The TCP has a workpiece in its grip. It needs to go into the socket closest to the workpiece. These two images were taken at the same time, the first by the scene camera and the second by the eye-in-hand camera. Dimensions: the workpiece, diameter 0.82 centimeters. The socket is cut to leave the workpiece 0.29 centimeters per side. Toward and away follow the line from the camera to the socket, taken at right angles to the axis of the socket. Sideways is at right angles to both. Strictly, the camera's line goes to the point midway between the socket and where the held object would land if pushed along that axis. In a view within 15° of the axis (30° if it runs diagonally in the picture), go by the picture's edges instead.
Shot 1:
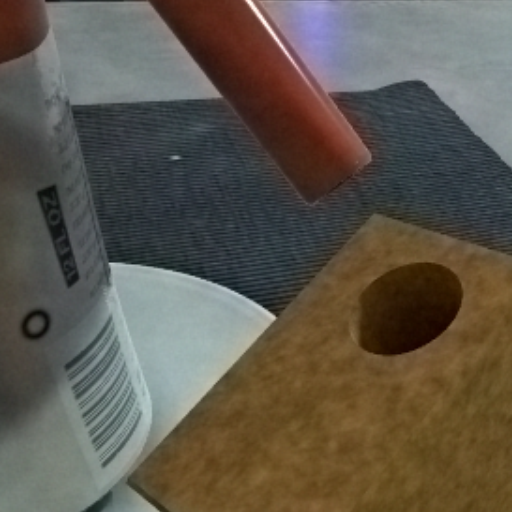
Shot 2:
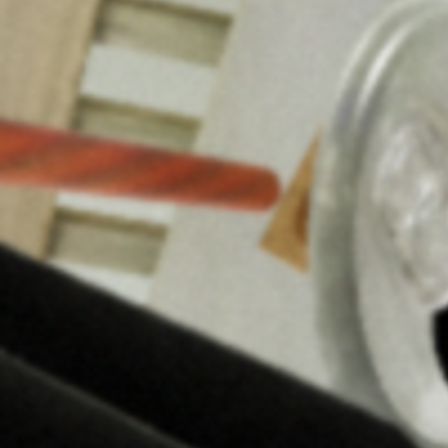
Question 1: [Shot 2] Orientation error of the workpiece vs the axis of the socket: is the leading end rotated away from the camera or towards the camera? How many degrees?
Away, 33°

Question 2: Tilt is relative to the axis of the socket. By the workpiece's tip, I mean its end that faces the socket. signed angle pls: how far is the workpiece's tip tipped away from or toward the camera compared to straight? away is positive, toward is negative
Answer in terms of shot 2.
+33°

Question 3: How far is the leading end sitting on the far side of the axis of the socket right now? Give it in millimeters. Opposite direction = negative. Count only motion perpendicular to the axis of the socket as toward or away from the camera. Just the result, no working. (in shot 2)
-2.4

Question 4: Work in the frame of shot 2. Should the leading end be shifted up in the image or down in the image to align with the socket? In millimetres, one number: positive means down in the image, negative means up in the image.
-1.9

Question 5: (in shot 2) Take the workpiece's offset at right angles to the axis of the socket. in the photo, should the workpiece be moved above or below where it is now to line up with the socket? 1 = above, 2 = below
1

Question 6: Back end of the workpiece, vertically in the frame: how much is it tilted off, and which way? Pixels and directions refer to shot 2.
7°, down

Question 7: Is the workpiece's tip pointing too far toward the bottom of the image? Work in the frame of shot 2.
No
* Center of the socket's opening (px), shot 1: (404, 306)
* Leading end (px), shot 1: (341, 183)
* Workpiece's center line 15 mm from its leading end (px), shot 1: (238, 46)
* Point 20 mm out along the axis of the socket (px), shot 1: (324, 165)
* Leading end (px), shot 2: (260, 189)
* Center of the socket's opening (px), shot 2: (320, 210)
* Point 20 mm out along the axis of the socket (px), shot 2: (241, 167)
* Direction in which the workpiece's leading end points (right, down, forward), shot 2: [0.40, 0.12, 0.91]
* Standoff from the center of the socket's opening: 15.8 mm
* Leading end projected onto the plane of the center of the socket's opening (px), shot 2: (323, 223)
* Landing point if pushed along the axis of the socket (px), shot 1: (401, 289)

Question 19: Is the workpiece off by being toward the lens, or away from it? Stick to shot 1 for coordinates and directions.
Away from the lens, 3.0 mm.

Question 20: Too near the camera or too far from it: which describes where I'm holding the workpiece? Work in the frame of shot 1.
Too far from it.
